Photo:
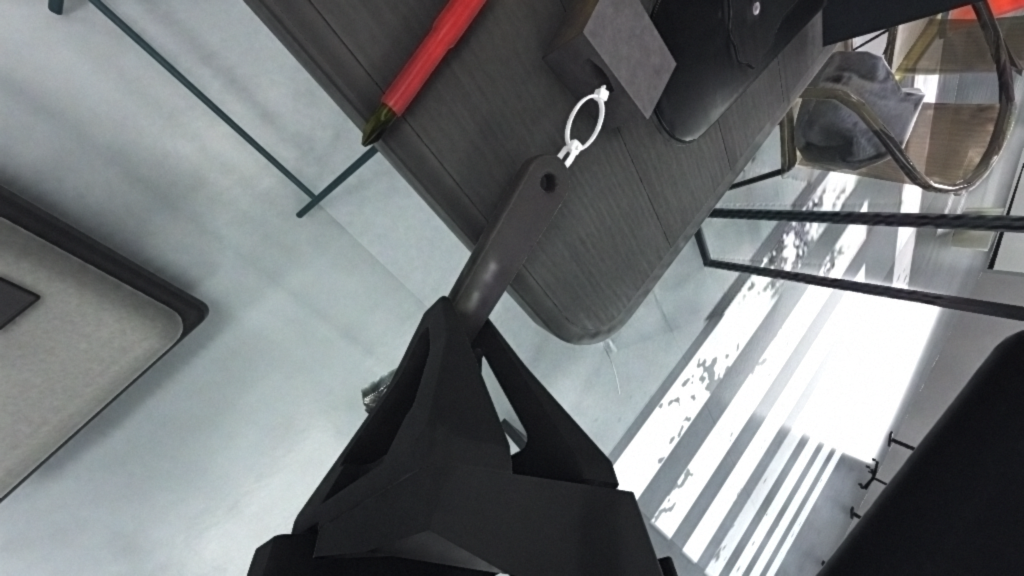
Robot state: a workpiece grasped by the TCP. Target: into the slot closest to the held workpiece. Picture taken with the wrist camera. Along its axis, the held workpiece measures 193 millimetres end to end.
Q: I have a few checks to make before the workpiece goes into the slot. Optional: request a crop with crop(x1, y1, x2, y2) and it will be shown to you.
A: crop(510, 40, 680, 210)
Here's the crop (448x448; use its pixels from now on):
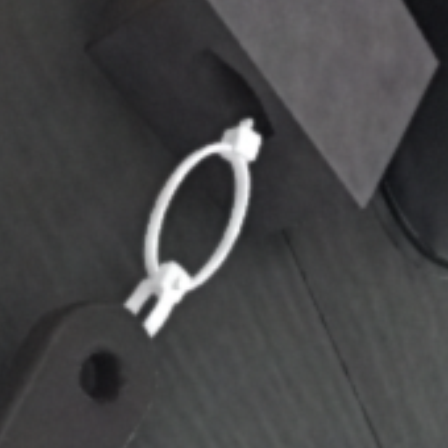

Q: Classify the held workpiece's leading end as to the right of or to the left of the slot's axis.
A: right

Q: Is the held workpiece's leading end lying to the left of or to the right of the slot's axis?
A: right

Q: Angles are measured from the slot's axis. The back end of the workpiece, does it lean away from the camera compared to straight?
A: Yes

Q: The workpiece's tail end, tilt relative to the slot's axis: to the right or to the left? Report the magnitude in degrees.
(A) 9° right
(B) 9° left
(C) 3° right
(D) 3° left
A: D

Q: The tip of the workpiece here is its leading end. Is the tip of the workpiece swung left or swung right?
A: It's swung right.

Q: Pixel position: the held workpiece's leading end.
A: [251, 126]

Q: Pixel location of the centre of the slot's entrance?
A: [234, 97]

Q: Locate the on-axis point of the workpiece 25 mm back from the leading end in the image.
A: [168, 265]

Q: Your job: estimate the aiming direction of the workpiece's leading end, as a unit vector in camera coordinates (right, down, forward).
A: [0.51, -0.86, -0.05]

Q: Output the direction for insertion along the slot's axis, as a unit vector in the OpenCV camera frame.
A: [0.46, -0.89, 0.03]

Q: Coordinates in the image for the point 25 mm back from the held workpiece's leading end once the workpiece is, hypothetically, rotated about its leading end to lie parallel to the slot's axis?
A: [180, 264]
